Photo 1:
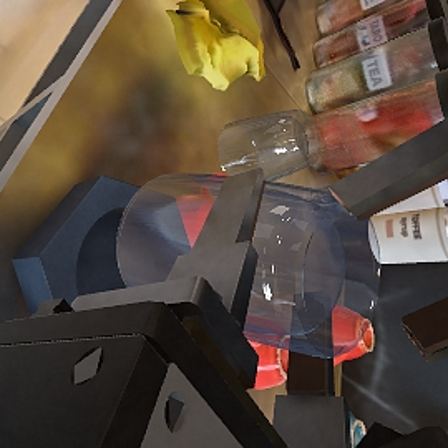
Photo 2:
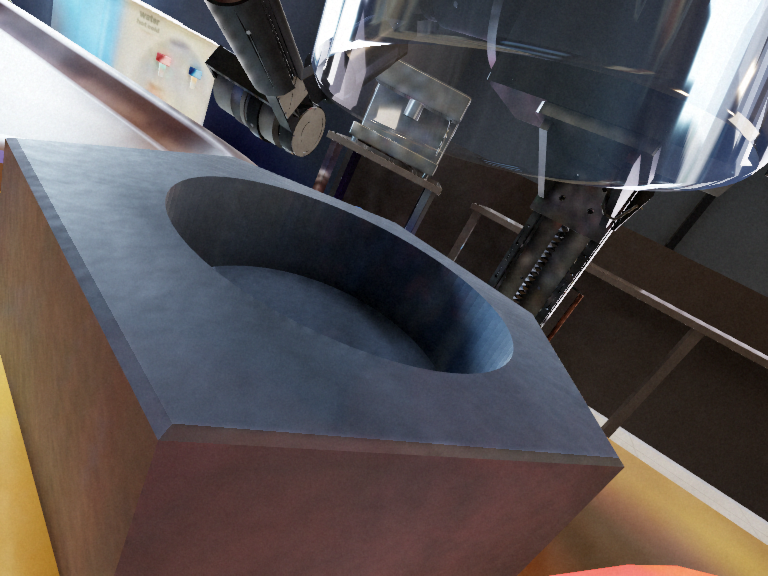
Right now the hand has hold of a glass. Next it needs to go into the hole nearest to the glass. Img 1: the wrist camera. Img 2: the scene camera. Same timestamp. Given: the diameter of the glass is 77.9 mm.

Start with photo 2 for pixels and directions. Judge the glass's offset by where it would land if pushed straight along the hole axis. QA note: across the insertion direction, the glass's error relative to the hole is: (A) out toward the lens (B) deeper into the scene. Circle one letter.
A
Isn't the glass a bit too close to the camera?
Yes
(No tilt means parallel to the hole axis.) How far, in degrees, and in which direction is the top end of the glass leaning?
12° to the left
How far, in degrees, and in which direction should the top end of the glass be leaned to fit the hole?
12° to the right
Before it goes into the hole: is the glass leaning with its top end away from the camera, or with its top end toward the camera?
away
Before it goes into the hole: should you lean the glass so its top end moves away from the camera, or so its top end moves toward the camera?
toward
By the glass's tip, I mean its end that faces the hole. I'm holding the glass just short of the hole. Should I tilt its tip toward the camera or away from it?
Away from the camera.
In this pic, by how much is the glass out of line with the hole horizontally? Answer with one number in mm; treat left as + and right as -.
-16.2 mm
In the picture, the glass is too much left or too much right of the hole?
Too much right
